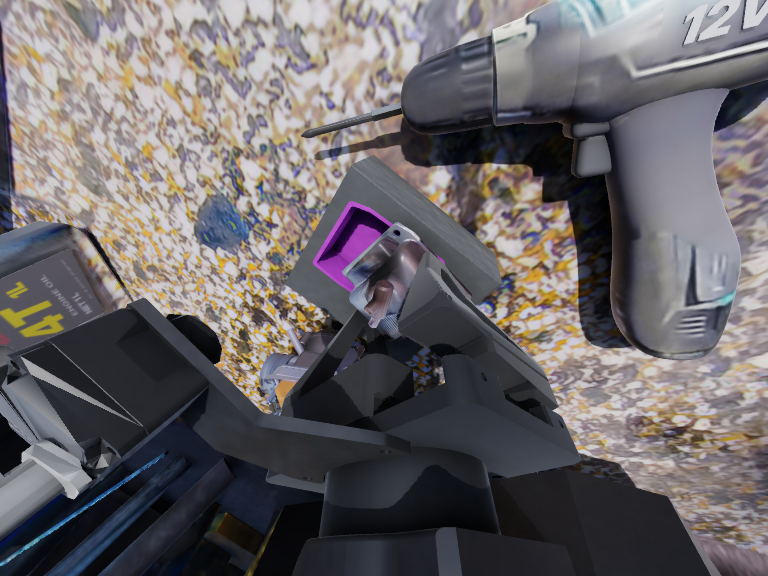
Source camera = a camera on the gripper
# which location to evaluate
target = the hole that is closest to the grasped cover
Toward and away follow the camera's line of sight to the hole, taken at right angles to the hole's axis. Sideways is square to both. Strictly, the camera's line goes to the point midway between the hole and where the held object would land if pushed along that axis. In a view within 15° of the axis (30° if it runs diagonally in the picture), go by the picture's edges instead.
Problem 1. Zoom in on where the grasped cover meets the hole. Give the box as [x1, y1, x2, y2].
[270, 80, 620, 430]
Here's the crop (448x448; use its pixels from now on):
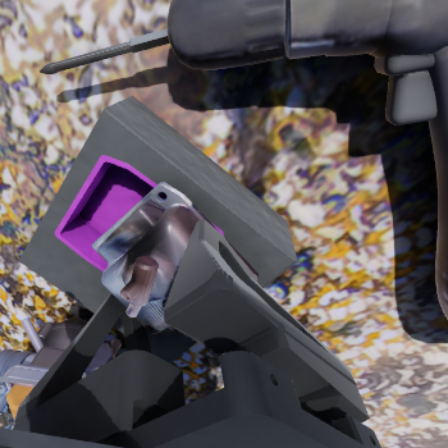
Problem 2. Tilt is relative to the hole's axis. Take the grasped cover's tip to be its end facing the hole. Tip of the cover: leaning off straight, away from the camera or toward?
Away
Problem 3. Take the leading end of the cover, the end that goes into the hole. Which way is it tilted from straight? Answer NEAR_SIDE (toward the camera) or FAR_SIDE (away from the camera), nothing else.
FAR_SIDE
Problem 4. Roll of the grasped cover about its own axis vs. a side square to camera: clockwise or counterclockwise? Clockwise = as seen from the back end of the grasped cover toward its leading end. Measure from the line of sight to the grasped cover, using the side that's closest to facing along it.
clockwise
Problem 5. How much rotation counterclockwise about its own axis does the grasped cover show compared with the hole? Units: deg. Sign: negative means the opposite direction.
-10
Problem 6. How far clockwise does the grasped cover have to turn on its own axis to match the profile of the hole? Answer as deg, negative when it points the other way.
-10
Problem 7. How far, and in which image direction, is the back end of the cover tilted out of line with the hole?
4° to the left
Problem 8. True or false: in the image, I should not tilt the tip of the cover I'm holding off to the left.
False
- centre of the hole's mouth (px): (134, 236)
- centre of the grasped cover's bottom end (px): (173, 259)
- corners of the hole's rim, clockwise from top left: (111, 150), (221, 236), (153, 304), (58, 236)
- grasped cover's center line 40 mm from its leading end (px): (152, 301)
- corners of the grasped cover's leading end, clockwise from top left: (93, 243), (172, 172), (262, 277), (174, 329)
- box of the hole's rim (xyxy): [58, 150, 221, 304]
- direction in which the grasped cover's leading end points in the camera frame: [0.29, -0.45, 0.84]
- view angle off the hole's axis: 31°
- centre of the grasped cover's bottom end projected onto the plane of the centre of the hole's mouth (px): (176, 251)
